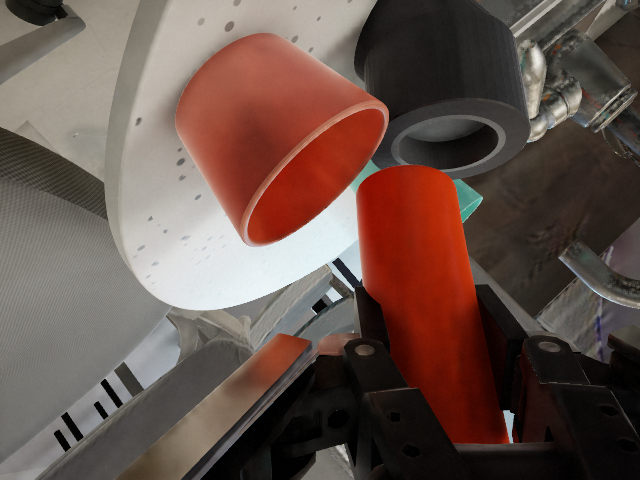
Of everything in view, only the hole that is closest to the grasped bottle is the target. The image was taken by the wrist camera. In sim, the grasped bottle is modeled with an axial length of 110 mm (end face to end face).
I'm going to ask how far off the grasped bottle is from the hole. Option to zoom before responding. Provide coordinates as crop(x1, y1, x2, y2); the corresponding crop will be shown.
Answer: crop(180, 70, 560, 450)
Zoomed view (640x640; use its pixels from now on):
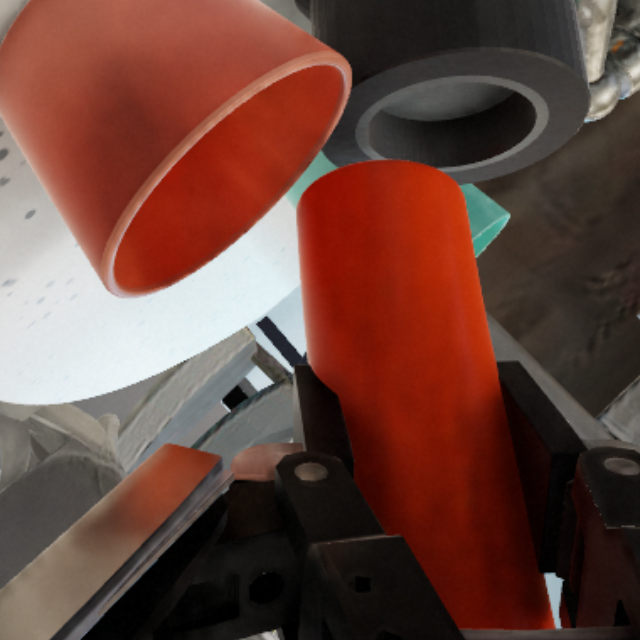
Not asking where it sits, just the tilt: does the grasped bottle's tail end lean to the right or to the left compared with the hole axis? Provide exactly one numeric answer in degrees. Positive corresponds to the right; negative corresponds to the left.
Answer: 0
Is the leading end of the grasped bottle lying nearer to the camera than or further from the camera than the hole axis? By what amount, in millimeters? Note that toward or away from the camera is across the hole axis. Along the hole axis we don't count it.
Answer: nearer, 6 mm
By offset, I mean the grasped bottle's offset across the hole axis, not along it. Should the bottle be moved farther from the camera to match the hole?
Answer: Yes
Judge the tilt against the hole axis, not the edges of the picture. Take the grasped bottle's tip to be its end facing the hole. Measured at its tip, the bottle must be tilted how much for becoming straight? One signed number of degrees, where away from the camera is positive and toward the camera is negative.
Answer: -8°
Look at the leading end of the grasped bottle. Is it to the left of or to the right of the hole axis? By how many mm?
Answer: left, 16 mm
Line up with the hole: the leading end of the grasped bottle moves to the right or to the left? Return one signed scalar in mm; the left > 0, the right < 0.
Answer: -16
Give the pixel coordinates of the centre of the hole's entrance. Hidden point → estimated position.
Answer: [449, 129]
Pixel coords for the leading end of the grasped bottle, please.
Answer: [379, 204]
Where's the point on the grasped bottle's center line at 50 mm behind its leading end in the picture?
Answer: [396, 439]
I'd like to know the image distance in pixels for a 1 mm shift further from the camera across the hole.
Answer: 2.3
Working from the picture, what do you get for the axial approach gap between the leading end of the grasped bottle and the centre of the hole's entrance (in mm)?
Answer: 19 mm
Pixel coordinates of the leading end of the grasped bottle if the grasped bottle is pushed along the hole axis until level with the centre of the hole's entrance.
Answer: [373, 124]
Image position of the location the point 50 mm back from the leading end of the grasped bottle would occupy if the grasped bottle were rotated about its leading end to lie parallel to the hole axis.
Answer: [396, 448]
